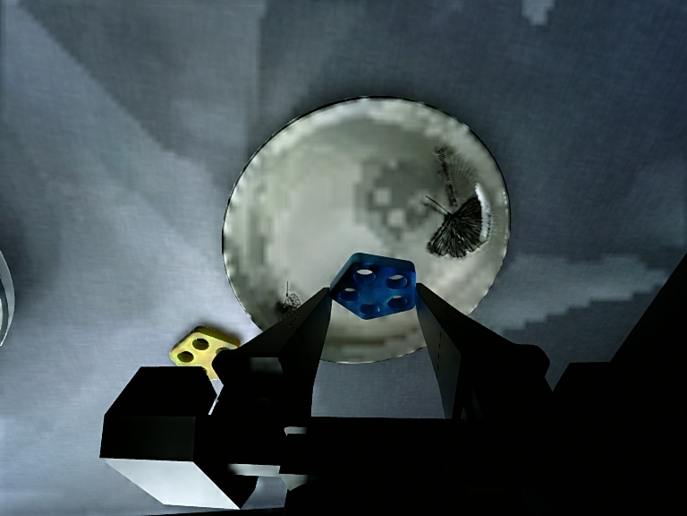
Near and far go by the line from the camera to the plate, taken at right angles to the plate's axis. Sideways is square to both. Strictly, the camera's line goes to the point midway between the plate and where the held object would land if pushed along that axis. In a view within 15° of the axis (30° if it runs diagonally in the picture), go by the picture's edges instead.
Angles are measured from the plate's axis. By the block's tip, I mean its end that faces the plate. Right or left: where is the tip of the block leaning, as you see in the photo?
right
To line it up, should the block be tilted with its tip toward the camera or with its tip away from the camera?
Tilt it 13.2° with its tip away from the camera.
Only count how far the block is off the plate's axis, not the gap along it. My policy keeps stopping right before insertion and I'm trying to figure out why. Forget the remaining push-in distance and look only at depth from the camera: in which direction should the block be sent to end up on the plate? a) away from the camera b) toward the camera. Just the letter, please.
b
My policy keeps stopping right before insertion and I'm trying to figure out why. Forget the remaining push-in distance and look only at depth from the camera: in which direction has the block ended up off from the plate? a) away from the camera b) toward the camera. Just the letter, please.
a
